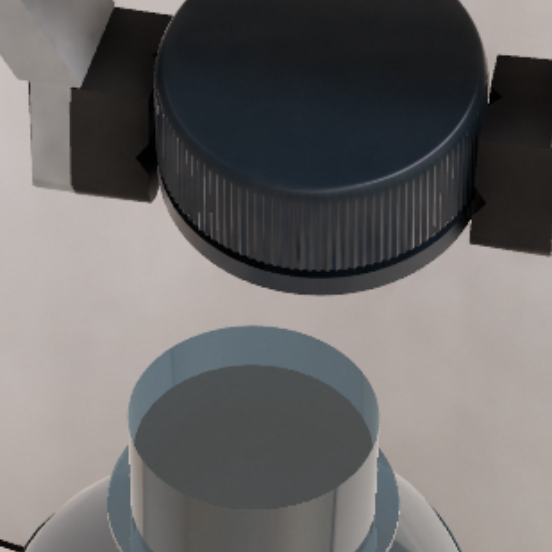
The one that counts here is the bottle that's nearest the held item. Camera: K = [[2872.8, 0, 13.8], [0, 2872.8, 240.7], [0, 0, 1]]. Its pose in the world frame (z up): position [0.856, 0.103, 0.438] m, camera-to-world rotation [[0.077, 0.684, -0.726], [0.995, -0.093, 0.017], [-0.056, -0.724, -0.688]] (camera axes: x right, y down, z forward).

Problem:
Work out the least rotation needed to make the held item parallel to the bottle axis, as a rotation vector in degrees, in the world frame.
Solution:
[-3, -10, 0]
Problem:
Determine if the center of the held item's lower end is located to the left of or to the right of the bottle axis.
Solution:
right
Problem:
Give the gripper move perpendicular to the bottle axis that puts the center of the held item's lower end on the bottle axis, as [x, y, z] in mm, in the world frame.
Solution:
[0.5, -8.2, 0.0]
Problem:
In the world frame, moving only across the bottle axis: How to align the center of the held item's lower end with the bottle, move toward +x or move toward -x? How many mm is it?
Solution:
0.5 mm +x
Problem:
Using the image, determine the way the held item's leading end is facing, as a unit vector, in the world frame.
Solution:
[-0.18, 0.05, -0.98]
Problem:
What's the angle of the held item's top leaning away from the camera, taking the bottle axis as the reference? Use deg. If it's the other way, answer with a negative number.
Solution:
-10
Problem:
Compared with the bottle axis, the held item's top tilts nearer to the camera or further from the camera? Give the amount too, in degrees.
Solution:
10 degrees nearer
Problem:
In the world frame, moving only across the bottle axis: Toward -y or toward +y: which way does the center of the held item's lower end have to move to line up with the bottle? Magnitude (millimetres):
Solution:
8.2 mm -y
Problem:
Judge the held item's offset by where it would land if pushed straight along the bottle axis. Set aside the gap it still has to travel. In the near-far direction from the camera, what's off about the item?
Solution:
It's too far from the camera.
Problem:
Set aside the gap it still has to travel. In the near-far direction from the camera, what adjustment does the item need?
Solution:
Move it nearer the camera.
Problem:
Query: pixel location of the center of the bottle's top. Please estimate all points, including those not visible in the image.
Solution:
(253, 414)
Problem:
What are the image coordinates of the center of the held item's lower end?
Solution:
(320, 162)
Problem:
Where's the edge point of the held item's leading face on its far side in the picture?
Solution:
(320, 37)
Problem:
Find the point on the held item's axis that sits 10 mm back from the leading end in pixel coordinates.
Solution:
(320, 110)
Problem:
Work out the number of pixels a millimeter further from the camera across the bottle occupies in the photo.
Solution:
5.7
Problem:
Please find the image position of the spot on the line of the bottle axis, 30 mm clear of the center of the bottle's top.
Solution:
(253, 247)
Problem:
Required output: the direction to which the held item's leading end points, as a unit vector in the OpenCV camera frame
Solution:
[0.09, 0.59, 0.80]
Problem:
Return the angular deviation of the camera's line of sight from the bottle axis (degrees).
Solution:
43
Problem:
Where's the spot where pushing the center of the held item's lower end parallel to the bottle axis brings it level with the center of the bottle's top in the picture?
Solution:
(315, 405)
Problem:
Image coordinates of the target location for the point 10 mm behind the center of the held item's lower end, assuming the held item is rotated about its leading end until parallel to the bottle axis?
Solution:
(322, 98)
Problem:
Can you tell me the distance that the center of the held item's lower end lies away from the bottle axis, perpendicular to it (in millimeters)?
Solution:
8.2
